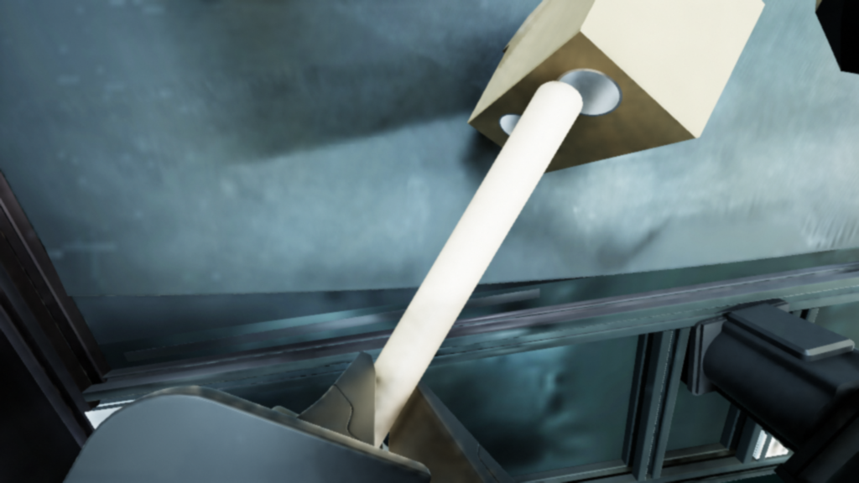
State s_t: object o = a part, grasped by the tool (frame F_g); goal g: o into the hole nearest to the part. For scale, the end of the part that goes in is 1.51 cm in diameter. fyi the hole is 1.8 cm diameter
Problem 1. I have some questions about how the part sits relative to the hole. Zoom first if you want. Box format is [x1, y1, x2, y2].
[470, 20, 670, 220]
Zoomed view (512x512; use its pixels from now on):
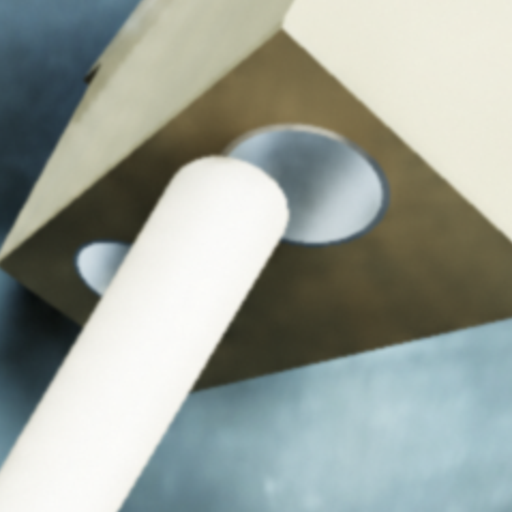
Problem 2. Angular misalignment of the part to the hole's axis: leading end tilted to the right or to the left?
right
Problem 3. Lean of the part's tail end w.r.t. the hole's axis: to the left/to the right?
left
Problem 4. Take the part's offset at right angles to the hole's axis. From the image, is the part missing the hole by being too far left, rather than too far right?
Yes
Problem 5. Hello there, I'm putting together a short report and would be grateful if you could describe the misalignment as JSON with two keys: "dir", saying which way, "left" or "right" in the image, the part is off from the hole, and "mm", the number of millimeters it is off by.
{"dir": "left", "mm": 6.4}
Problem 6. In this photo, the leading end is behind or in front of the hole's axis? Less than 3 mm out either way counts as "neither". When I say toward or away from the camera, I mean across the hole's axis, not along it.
neither
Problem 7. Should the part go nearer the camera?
Yes
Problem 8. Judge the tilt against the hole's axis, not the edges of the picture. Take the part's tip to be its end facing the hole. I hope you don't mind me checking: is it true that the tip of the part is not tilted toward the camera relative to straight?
No
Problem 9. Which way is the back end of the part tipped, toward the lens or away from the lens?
Away from the lens
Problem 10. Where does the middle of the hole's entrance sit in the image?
[297, 190]
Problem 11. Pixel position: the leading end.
[235, 190]
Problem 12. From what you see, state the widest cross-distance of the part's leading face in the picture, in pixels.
119
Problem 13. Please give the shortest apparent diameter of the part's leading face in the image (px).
74
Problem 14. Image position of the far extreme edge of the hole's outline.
[271, 235]
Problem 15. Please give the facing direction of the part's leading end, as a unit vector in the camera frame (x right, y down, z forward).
[0.50, -0.87, -0.02]
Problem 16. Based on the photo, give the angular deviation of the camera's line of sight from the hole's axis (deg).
53
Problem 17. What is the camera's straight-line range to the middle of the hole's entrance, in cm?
10.9 cm
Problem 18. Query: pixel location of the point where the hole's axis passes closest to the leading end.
[291, 201]
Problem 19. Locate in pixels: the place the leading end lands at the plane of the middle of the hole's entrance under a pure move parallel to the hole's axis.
[240, 180]
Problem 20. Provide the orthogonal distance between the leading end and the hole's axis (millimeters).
6.6
